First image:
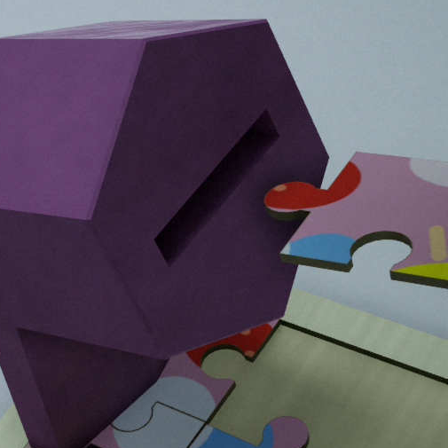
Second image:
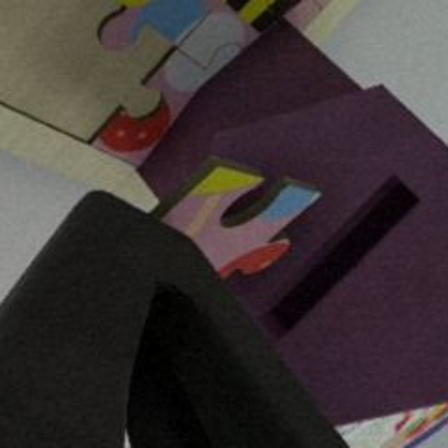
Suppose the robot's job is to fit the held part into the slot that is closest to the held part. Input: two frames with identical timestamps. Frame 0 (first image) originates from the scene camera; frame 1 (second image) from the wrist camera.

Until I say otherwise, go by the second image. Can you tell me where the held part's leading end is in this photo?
(276, 253)

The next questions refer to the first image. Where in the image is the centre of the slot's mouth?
(219, 186)

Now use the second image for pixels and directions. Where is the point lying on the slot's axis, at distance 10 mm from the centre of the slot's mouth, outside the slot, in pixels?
(322, 259)

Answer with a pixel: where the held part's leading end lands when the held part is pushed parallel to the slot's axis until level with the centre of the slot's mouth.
(280, 253)

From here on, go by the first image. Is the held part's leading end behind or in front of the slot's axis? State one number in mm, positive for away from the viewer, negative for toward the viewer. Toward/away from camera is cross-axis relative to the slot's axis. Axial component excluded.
9.0

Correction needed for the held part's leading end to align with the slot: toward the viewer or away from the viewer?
toward

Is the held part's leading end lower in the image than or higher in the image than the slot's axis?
lower

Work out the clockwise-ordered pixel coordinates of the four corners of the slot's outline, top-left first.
(266, 108), (279, 136), (169, 267), (153, 239)

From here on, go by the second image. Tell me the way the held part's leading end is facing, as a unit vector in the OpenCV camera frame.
[0.45, 0.10, 0.89]

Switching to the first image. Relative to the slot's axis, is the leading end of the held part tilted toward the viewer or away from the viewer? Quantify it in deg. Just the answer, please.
toward, 13 degrees

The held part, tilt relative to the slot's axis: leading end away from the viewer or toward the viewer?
toward

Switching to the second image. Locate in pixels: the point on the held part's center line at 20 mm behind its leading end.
(211, 249)

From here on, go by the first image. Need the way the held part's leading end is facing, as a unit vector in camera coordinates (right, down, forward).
[-0.80, -0.11, 0.59]

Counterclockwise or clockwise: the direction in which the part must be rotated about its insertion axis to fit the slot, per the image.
counterclockwise

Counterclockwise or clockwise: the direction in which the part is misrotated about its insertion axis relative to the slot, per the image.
clockwise

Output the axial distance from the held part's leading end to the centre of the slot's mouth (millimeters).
3.0 mm

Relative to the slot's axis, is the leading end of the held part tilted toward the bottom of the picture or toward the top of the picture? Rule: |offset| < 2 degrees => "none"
none

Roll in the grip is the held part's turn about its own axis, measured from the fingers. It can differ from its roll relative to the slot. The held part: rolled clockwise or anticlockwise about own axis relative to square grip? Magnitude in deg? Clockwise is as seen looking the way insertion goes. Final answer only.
clockwise, 1 degree

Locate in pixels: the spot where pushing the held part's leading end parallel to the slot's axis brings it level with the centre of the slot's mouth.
(253, 196)

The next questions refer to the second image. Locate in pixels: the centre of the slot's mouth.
(333, 259)

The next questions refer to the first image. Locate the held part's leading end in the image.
(267, 197)

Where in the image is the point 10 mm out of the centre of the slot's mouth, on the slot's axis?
(266, 190)

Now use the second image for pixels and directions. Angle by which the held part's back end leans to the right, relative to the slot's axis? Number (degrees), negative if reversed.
-13
